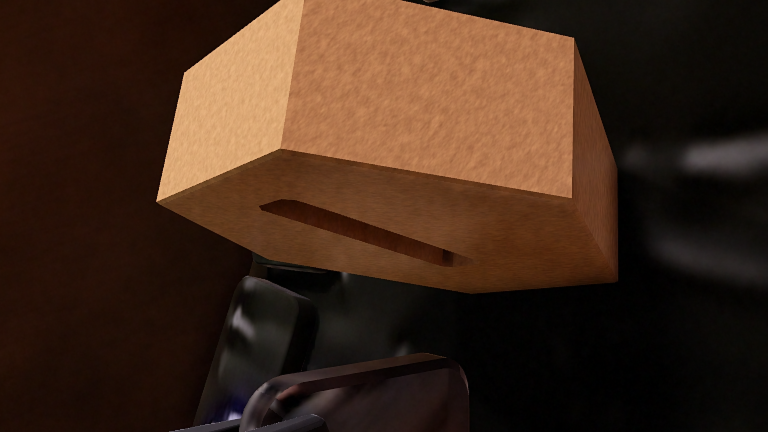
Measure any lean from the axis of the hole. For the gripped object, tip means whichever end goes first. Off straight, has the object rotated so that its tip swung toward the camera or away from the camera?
Toward the camera

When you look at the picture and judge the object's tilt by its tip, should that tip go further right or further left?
The tip should go further right.

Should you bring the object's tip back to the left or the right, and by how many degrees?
The right, 5°
